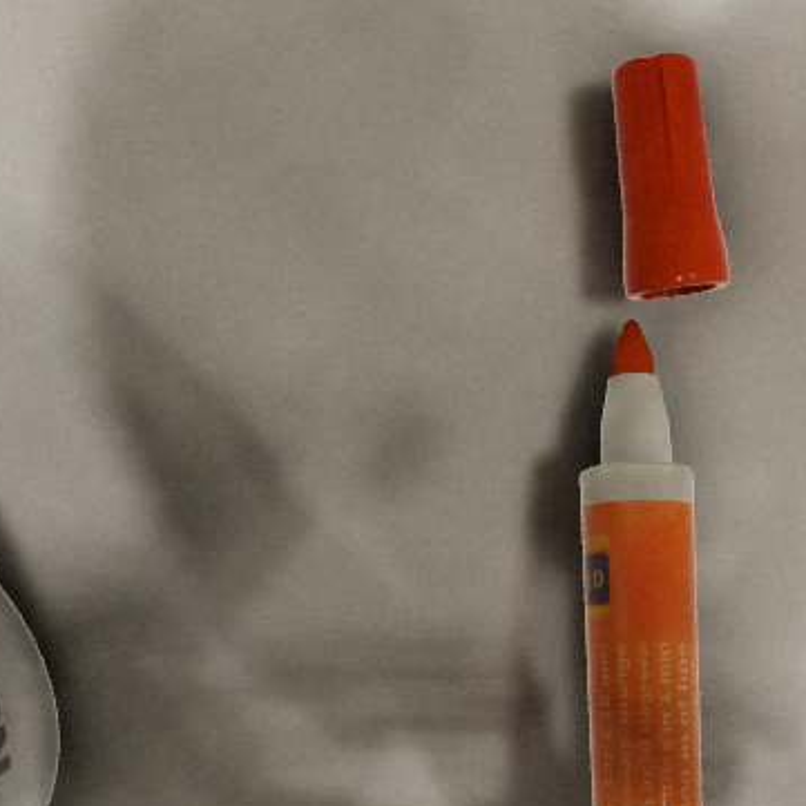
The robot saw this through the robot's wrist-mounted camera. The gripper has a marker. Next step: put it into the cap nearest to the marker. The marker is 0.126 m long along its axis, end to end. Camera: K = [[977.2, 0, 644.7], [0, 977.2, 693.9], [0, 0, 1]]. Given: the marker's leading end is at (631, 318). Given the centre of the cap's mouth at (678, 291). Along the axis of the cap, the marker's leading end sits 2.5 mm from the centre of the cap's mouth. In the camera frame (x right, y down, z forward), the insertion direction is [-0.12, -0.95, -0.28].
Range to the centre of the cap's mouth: 14.8 cm
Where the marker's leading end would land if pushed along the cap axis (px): (628, 300)
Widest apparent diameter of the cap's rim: 80 px
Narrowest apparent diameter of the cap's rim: 9 px
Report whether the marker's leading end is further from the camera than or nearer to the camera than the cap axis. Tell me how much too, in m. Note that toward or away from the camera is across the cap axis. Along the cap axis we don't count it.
Unclear from this view: probably between 0.0050 m nearer and 0.0070 m further. A closer look or another angle would help.
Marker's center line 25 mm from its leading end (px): (637, 494)
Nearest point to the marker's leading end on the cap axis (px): (680, 310)
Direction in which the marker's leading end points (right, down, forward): [-0.03, -1.00, -0.05]
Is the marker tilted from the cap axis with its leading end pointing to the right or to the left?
Right
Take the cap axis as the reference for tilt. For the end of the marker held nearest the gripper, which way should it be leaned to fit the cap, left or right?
right
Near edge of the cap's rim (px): (678, 286)
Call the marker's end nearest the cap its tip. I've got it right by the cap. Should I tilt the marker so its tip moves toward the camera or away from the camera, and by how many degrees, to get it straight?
Tip toward the camera, 13°
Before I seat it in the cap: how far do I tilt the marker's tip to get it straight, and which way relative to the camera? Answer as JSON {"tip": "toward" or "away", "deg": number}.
{"tip": "toward", "deg": 13}
